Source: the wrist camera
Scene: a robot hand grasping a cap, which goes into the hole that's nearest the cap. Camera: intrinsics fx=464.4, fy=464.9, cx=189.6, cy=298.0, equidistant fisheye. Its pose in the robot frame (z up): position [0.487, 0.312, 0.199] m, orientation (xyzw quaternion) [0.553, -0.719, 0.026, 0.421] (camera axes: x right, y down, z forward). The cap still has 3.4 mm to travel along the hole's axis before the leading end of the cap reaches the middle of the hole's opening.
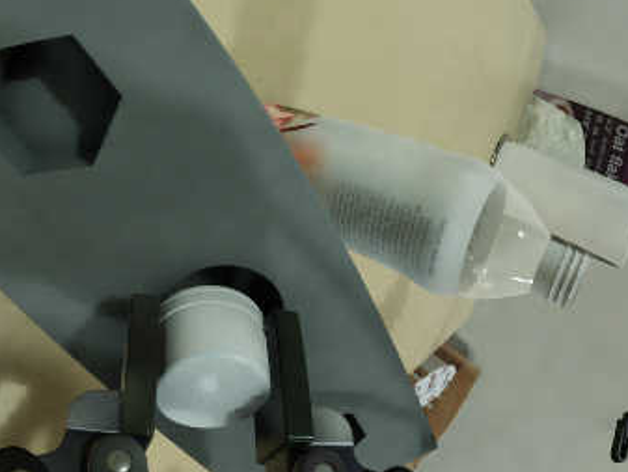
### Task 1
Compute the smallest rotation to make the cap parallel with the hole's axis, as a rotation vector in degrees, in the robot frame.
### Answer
[0, 4, -3]

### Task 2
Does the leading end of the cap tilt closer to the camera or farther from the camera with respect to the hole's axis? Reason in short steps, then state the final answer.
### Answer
If it were straight, the cap would be seen about 39° from end-on
It's seen about 44° from end-on
Its back end leans 44 - 39 = 5° farther from the camera, so its leading end points closer to the camera
Final answer: Closer

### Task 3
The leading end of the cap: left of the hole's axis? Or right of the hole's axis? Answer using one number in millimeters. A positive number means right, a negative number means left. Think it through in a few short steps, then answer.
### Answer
Leading end at (205, 330), hole at (222, 319)
Gap along the axis ≈ 3.4 mm
Pushed straight in, it lands at (205, 323)
Its miss has a component of 17.1 px left
Scale that way ≈ 3.5 px/mm
Offset = 17.1 / 3.5 = 4.9 mm
Final answer: -4.9

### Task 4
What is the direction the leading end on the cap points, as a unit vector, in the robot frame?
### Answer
[0.08, -0.60, -0.79]

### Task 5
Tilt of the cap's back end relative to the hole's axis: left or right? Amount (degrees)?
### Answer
0°
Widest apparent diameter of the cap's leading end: 117 px
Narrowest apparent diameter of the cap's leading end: 84 px
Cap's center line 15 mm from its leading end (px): (209, 371)
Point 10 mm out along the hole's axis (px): (225, 342)
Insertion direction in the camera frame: [-0.03, -0.58, 0.82]
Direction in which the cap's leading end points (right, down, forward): [-0.04, -0.64, 0.77]
